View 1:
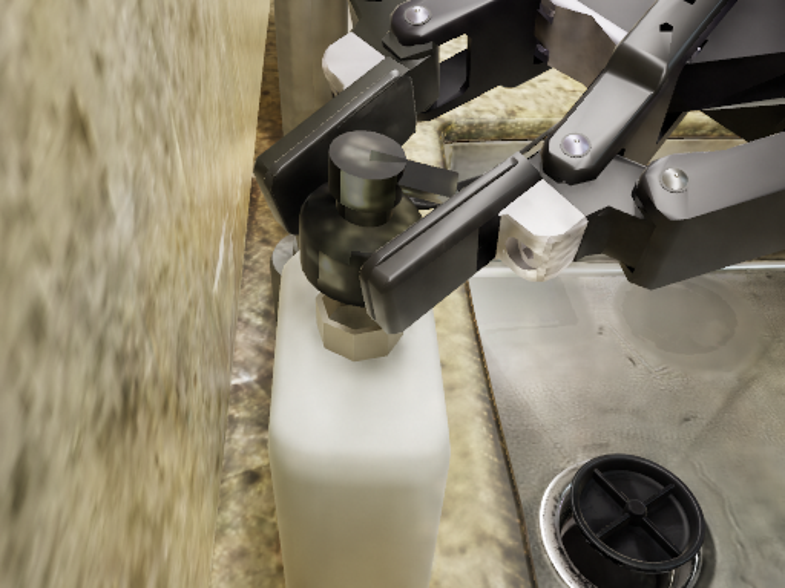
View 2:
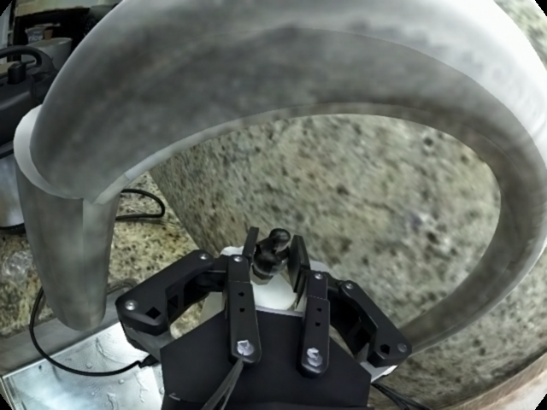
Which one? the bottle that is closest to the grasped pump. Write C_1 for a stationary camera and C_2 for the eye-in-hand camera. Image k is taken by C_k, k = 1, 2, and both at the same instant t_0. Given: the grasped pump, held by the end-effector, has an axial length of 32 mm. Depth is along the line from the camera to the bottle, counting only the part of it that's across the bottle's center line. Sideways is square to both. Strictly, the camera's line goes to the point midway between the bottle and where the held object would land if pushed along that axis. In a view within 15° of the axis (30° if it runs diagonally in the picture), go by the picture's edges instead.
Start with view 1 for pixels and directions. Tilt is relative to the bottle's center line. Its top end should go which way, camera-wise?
Away from the camera.
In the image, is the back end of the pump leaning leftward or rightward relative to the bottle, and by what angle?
Rightward, 2.6°
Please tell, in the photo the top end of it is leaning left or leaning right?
right
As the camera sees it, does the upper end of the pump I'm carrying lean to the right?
Yes
